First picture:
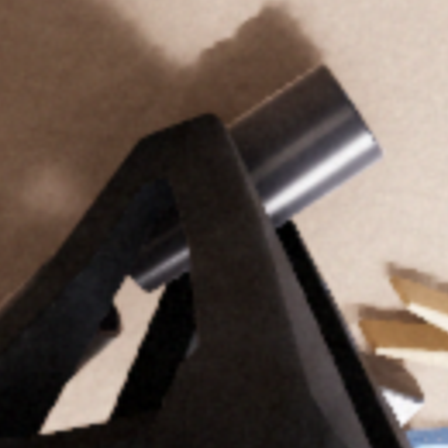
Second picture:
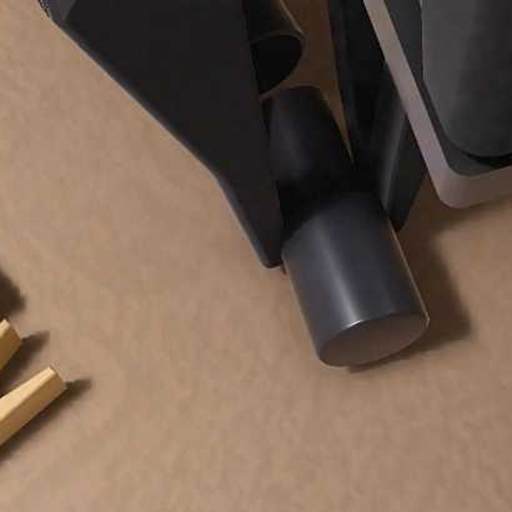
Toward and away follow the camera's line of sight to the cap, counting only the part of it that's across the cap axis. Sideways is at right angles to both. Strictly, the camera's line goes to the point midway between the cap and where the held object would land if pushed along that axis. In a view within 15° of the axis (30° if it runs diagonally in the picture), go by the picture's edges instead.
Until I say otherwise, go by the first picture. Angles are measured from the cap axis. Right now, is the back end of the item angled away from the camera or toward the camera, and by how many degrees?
Away from the camera, 4 degrees
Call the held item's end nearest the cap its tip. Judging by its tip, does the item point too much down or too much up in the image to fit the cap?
up
